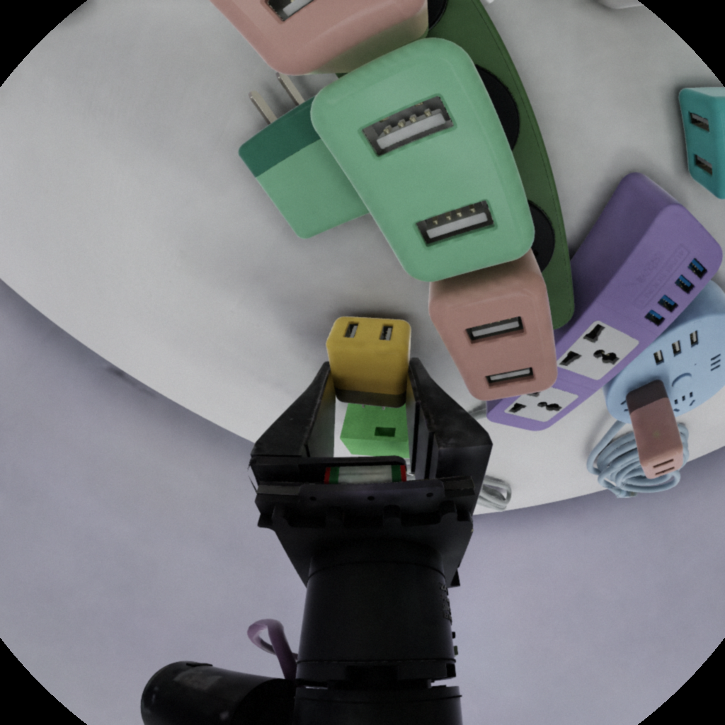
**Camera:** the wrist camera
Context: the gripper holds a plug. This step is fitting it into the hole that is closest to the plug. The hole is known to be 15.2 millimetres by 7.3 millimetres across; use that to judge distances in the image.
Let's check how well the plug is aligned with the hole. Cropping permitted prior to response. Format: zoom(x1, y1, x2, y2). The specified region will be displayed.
zoom(320, 350, 430, 460)
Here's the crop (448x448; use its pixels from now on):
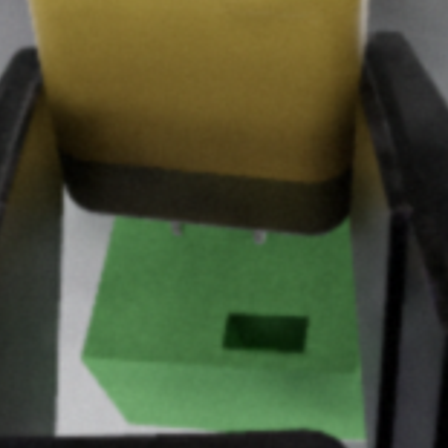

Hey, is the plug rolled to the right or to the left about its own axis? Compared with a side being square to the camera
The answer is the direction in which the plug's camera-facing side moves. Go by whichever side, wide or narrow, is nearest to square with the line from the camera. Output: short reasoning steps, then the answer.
Across its leading end, its midline runs from [176, 226] to [265, 235]
Square to the camera, that would run from [175, 234] to [265, 228]
So it's rolled about 13° to the left
So: Left

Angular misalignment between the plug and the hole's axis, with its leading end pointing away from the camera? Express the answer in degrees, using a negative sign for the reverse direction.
-3

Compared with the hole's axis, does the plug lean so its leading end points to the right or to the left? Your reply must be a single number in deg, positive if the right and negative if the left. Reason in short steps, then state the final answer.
Leading end at [220, 231]
30 mm back along its center line: [211, 99]
If it were straight, that would be at [172, 121]
The difference has a component of 45.1 px to the right
At about 7.18 px/mm, that's 45.1 / 7.18 = 6.3 mm
Its rear end leans asin(6.3 / 30) = 12° that way, so its leading end points to the left
So: -12

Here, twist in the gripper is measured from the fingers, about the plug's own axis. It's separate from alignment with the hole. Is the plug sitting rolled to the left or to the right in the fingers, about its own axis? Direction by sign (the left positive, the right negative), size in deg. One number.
11

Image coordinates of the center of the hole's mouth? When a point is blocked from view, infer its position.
[265, 332]

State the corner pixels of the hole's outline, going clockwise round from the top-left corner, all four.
[227, 313], [309, 316], [303, 353], [221, 348]

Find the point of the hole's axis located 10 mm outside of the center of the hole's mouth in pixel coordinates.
[254, 307]

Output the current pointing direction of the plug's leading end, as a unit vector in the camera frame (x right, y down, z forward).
[0.07, 0.72, 0.69]

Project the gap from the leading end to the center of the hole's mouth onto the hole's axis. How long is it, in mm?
35.9 mm

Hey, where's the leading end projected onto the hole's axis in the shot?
[221, 232]
